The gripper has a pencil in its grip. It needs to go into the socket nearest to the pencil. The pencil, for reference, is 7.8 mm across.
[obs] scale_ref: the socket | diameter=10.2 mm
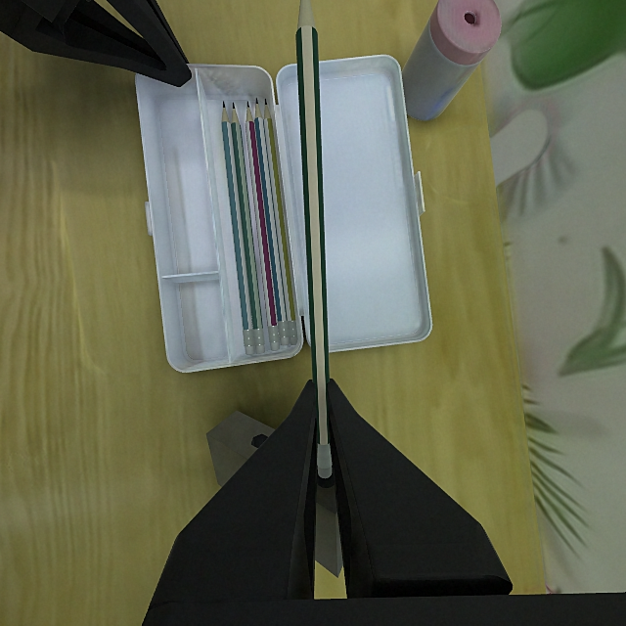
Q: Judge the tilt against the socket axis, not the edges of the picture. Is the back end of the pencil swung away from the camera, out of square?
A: Yes
